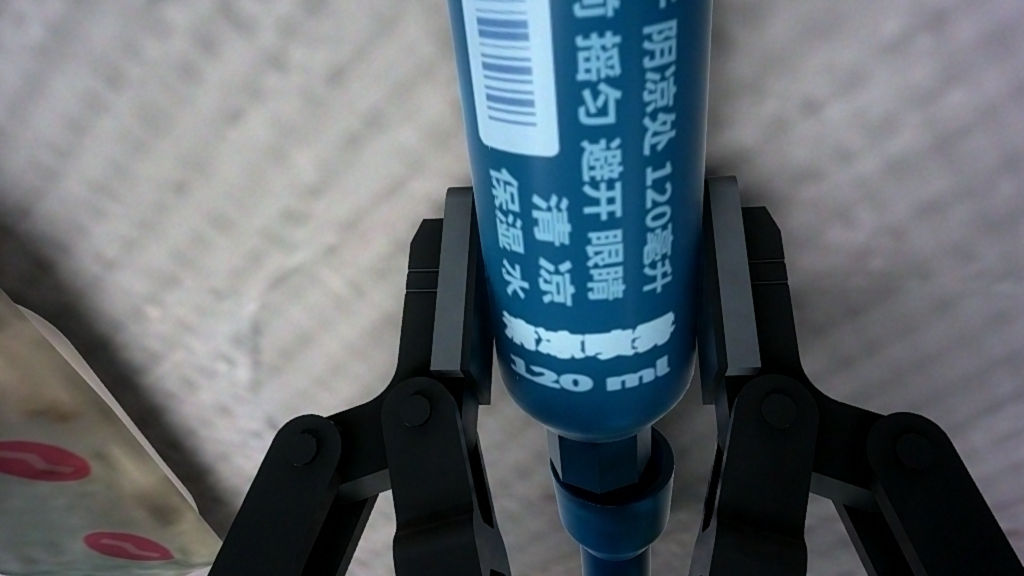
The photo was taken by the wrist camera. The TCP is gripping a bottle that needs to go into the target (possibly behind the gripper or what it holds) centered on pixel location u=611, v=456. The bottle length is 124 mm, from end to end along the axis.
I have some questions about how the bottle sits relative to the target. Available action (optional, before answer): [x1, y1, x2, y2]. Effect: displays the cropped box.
[330, 26, 880, 576]
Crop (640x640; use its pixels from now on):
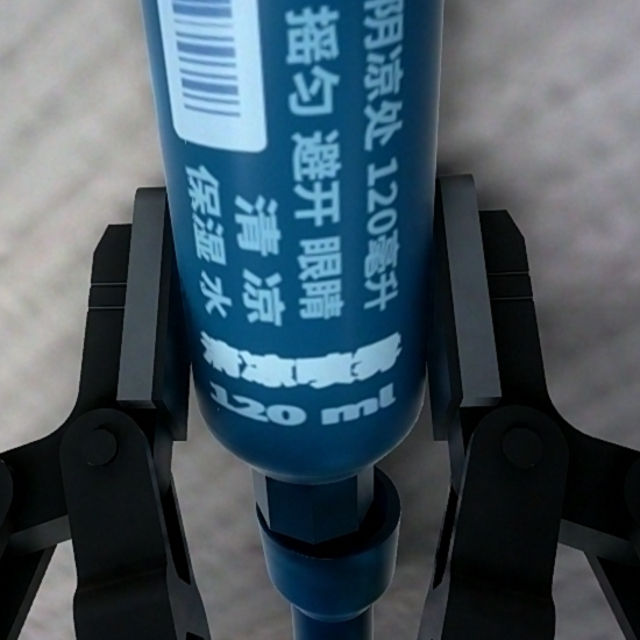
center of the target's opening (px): [327, 501]
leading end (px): [313, 498]
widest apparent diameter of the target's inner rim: 123 px
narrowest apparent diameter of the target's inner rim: 90 px
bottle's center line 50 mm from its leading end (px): [303, 275]
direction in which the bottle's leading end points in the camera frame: [0.10, 0.83, 0.54]
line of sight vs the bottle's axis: 44 degrees
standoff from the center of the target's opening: 3.0 mm
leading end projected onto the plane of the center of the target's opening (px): [314, 509]
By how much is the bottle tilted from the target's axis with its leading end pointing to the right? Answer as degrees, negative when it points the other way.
0
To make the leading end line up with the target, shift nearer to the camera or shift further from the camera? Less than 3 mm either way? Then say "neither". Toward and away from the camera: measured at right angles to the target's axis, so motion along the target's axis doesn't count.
neither
